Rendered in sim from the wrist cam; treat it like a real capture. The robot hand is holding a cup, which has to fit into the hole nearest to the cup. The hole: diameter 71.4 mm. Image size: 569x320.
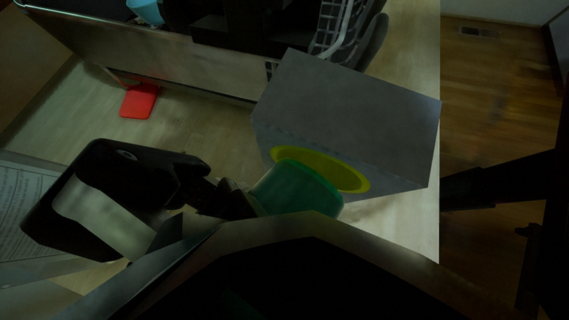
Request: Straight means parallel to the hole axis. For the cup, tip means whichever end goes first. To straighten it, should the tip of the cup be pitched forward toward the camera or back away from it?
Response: The tip should be pitched forward toward the camera.

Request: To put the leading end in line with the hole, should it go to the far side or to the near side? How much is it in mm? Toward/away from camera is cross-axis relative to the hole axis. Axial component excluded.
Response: Can't tell exactly from this view: probably between 15 mm to the near side and 3 mm to the near side. A closer look or another angle would help.

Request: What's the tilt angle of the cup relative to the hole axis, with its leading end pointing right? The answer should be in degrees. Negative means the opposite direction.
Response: +14

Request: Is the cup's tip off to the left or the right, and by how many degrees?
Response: The right, 14°

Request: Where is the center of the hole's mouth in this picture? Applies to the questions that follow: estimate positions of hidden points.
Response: [315, 172]

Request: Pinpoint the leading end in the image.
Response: [310, 182]

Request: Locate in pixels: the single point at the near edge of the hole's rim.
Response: [322, 156]

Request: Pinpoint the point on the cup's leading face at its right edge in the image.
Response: [343, 205]

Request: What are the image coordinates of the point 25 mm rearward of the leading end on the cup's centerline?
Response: [292, 206]

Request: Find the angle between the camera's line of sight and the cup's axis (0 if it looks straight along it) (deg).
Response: 75 degrees

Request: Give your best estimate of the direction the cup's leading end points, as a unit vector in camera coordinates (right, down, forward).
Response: [0.60, -0.75, 0.27]

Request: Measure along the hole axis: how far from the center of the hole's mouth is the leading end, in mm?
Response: 8 mm

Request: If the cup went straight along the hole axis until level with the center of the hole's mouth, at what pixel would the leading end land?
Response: [313, 174]
